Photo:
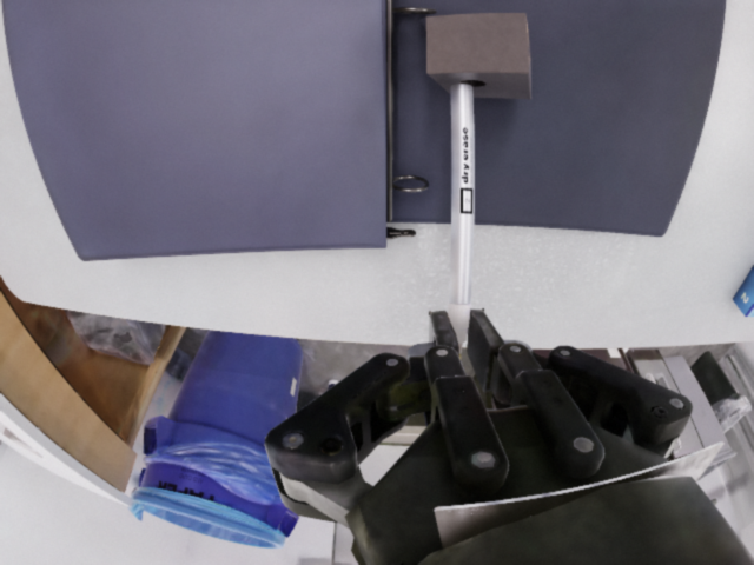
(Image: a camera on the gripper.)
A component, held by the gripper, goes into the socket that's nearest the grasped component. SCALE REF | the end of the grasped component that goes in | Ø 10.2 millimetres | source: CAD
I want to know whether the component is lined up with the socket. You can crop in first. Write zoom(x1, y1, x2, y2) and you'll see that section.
zoom(410, 50, 530, 170)
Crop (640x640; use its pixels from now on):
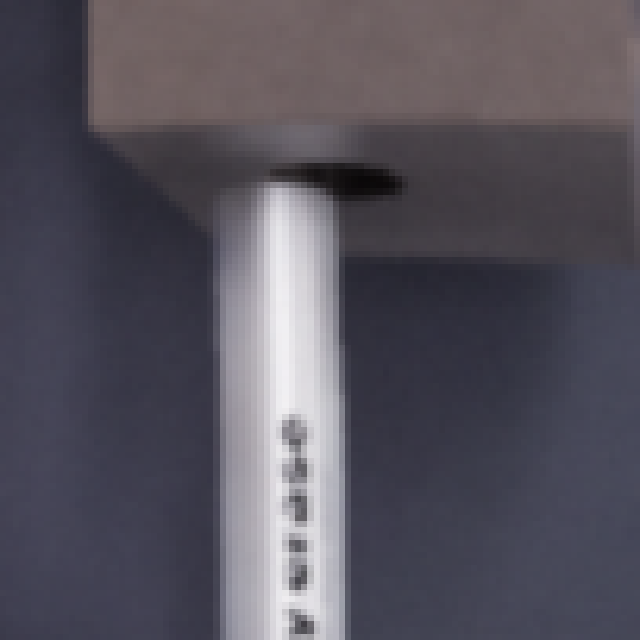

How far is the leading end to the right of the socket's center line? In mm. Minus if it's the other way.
-5.2

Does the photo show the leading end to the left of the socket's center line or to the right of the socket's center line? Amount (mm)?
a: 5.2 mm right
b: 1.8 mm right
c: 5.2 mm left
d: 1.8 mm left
c

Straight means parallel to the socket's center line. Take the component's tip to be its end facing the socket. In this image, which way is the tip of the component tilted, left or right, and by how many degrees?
Left, 2 degrees

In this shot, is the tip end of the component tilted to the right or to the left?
It's tilted to the left.

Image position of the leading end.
[274, 196]

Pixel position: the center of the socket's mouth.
[334, 181]

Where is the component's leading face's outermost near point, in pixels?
[272, 175]

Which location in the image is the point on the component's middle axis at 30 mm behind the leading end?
[282, 528]

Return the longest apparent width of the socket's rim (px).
142 px

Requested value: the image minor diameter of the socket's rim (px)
35 px

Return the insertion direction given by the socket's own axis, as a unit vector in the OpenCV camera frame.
[0.01, -0.95, -0.30]

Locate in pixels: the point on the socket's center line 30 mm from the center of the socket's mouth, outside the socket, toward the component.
[330, 512]

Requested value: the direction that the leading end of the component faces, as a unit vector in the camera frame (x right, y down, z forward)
[0.00, -0.98, -0.20]

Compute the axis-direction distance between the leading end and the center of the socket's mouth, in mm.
2.2 mm

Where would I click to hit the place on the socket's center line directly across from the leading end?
[334, 205]

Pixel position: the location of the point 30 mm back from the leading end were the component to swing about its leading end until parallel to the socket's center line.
[269, 532]

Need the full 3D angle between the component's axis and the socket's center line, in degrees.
6°
